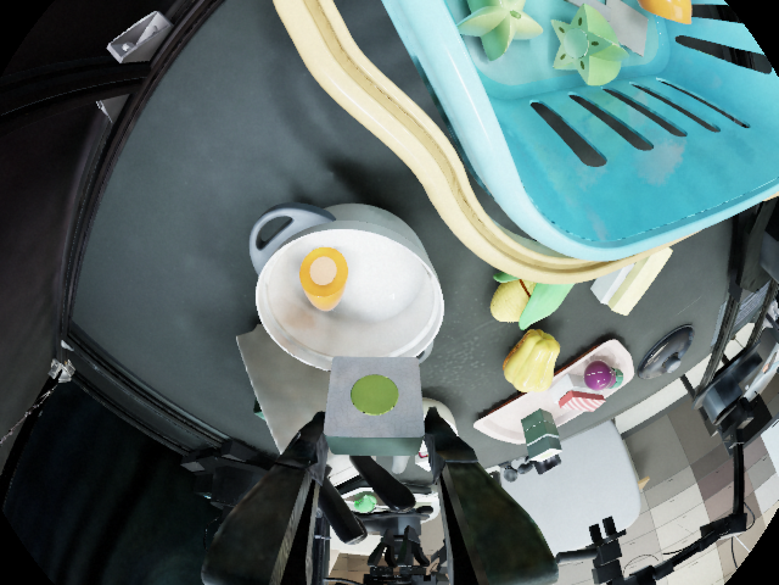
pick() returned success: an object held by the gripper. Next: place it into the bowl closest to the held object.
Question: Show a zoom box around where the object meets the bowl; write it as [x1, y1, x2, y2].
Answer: [250, 30, 660, 440]
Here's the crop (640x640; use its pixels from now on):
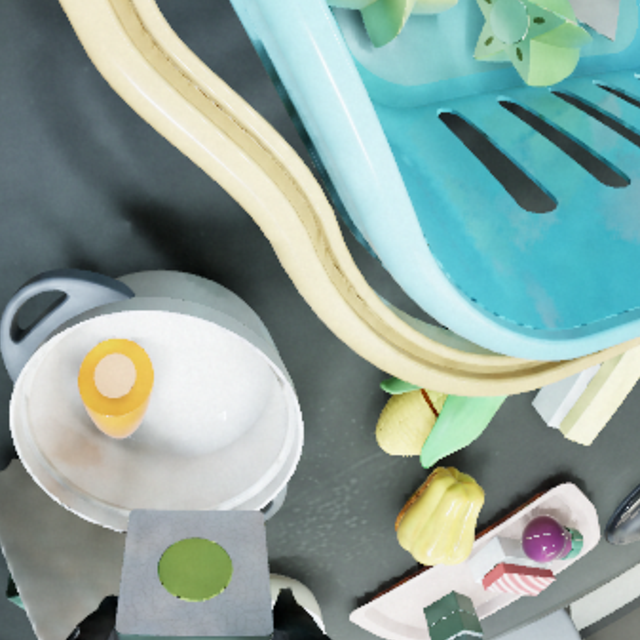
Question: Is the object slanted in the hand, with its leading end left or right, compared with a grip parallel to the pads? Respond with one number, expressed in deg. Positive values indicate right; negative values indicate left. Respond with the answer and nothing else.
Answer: +1
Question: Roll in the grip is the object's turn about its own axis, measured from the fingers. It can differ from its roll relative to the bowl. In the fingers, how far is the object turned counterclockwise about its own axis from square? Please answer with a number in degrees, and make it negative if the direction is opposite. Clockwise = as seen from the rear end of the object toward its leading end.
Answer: 0
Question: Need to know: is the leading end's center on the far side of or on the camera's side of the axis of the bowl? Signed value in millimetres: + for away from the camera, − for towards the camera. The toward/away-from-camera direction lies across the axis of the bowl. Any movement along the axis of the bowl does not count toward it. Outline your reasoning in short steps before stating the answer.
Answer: Leading end at (197, 531), bowl at (153, 446)
Gap along the axis ≈ 51.7 mm
Pushed straight in, it lands at (200, 417)
Its miss has a component of 32.7 px towards the camera
Scale that way ≈ 2.01 px/mm
Offset = 32.7 / 2.01 = 16.3 mm
Answer: -16.3
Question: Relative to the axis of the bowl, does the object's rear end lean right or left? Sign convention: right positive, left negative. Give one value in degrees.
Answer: 0
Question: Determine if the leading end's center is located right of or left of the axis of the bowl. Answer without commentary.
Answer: Right
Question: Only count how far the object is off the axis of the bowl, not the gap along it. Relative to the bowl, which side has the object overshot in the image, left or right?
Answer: Right
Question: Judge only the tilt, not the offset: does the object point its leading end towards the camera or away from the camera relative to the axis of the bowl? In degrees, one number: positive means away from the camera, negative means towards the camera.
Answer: -2
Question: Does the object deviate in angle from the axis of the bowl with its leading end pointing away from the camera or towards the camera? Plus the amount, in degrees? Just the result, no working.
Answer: Towards, 2°
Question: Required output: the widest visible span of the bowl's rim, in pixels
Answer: 286 px
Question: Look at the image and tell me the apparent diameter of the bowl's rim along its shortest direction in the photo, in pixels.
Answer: 217 px
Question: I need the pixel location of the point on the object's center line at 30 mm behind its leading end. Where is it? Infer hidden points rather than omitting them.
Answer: (195, 627)
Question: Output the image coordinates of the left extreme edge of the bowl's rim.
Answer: (15, 432)
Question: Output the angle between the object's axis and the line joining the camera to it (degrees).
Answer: 55°
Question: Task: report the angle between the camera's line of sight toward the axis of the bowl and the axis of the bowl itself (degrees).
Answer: 43°
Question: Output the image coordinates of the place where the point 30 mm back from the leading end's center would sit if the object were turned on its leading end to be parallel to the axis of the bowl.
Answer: (194, 625)
